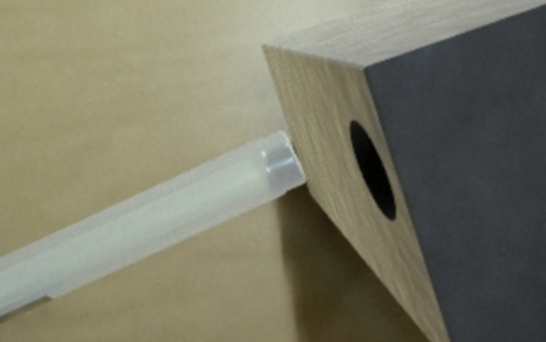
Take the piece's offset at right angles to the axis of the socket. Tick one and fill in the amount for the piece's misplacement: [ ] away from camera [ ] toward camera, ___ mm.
Away from camera, 8.3 mm
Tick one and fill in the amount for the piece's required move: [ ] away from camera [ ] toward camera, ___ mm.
Toward camera, 8.3 mm
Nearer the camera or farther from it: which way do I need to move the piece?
Nearer the camera.
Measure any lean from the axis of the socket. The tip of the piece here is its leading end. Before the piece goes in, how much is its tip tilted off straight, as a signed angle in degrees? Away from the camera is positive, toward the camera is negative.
-10°
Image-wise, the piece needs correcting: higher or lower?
Lower
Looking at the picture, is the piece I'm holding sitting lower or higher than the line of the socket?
higher
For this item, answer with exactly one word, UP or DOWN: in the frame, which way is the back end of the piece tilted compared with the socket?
DOWN
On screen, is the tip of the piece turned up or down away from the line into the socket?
up
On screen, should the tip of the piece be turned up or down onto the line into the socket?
down
